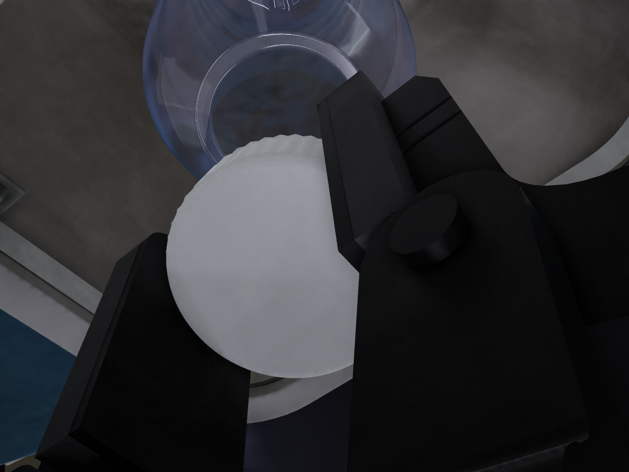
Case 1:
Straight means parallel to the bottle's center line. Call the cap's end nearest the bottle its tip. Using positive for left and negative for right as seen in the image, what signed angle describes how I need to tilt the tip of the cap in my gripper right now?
10°

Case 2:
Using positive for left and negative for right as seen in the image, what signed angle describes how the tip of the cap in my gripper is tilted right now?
-10°

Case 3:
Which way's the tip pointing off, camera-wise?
Away from the camera.

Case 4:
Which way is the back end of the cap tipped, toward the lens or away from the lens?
Toward the lens

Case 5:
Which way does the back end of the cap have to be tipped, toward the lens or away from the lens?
Away from the lens

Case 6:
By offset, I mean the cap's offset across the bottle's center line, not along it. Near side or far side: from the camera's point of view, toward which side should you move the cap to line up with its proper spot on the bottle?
Near side

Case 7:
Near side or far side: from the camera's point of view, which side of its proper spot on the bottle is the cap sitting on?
Far side
